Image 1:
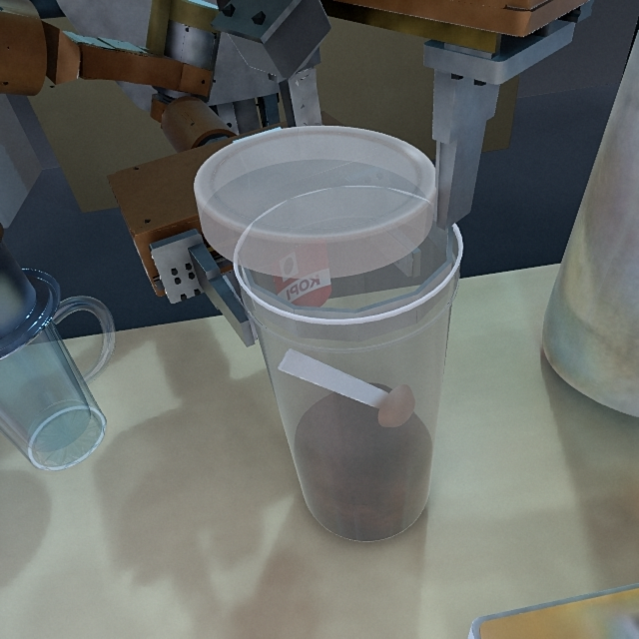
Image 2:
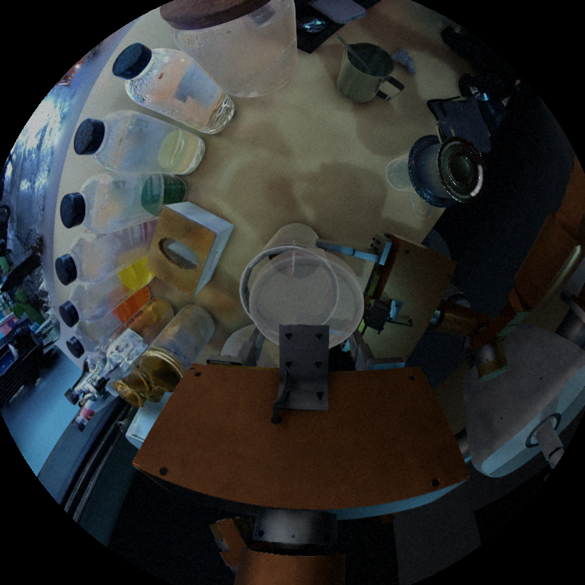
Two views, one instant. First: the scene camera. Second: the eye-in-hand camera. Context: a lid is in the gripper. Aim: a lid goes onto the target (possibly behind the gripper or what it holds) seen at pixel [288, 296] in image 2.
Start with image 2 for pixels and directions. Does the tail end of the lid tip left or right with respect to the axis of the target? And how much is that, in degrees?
Left, 1.5°

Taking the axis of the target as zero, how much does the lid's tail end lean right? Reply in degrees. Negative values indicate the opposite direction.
-1.5

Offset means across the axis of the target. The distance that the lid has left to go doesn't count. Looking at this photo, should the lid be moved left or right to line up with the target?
It should be moved left.

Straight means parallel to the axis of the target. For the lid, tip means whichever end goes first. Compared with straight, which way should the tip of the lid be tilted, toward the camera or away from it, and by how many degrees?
Away from the camera, 4.7°

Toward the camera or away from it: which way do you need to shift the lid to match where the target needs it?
Away
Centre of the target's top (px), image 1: (344,240)
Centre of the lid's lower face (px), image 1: (316,209)
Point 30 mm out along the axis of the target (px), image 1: (339,174)
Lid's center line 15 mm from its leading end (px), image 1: (315,176)
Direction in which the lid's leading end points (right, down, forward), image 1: [0.02, 0.75, 0.66]
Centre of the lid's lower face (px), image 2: (306,300)
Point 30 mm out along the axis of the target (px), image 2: (286,312)
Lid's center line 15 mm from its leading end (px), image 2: (306,309)
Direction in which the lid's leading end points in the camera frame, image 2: [0.08, -0.51, 0.86]
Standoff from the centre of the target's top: 8 mm
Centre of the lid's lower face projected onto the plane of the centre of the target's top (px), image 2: (306,296)
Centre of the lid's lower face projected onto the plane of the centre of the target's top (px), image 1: (318,226)

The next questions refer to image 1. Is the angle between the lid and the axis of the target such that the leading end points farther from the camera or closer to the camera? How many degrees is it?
Closer, 1.4°
